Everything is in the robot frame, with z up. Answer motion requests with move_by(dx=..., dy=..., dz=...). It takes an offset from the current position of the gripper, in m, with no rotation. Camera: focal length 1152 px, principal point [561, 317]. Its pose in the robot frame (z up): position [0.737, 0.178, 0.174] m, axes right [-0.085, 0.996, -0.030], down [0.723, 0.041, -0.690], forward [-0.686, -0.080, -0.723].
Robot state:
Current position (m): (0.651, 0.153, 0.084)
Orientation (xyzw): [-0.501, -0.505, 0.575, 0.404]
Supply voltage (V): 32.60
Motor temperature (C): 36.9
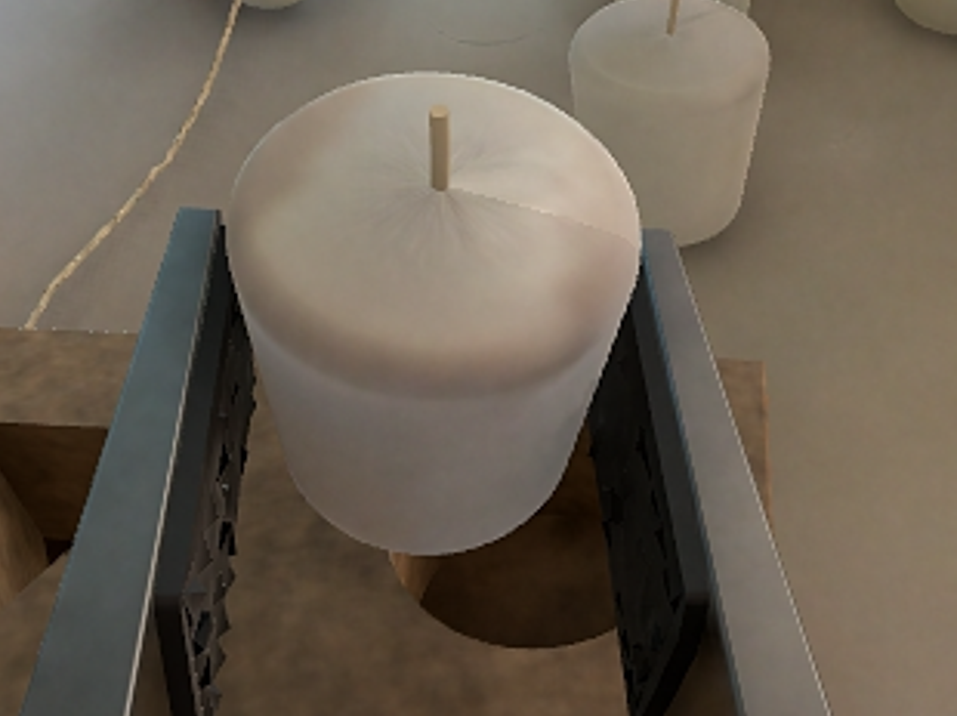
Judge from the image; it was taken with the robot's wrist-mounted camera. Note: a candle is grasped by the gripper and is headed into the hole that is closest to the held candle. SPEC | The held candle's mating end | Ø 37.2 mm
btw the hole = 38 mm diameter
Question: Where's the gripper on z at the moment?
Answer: 0.084
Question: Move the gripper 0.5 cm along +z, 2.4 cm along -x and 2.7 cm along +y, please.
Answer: move_by(dx=-0.024, dy=0.027, dz=0.005)
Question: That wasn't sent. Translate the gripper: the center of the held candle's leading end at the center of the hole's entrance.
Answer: move_by(dx=0.000, dy=0.012, dz=-0.015)
